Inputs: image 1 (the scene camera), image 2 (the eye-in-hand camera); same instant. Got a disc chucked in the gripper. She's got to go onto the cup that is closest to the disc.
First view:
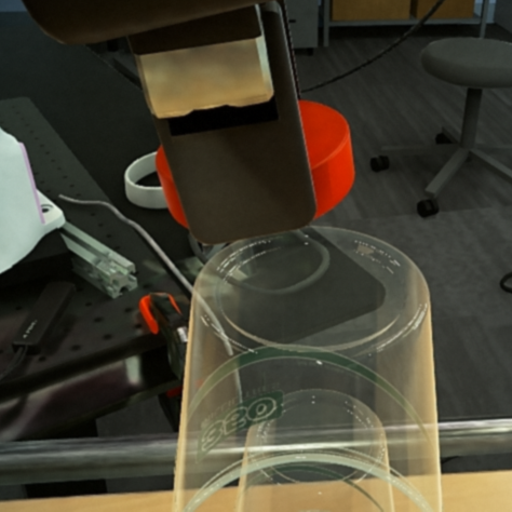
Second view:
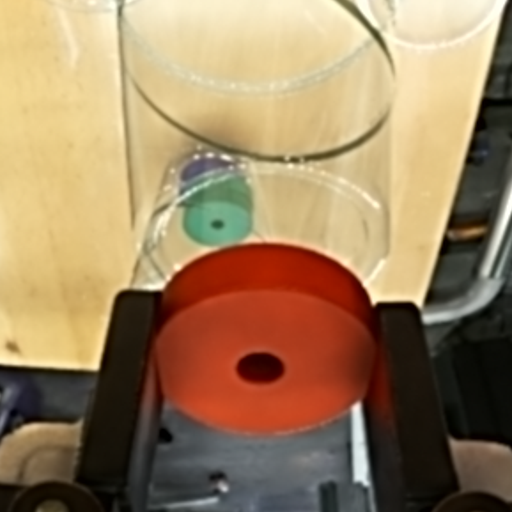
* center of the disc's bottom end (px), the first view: (262, 185)
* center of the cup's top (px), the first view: (311, 292)
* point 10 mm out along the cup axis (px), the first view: (312, 254)
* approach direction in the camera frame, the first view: [-0.04, 0.84, 0.54]
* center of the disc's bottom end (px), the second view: (264, 323)
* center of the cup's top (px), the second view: (263, 240)
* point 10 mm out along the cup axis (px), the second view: (264, 280)
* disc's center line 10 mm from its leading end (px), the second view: (264, 367)
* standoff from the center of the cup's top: 27 mm
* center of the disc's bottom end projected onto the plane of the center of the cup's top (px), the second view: (260, 205)
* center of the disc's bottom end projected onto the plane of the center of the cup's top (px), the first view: (265, 296)
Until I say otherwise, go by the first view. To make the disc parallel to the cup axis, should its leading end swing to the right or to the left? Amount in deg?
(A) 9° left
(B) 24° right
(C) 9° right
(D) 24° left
A
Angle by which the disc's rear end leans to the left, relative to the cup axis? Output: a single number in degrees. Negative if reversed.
9
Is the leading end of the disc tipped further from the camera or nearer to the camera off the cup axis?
further
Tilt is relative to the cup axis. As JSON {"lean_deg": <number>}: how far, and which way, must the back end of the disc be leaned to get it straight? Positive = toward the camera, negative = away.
{"lean_deg": -2}
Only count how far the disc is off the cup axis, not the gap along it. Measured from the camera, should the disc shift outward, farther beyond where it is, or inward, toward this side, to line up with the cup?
Outward
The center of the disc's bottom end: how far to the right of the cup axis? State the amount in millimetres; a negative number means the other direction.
-10
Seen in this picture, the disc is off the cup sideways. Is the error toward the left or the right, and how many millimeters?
Toward the left, 10 mm
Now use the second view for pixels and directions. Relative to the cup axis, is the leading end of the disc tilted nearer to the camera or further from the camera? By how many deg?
further, 9°
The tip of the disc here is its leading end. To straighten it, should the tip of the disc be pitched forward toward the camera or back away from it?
The tip should be pitched forward toward the camera.
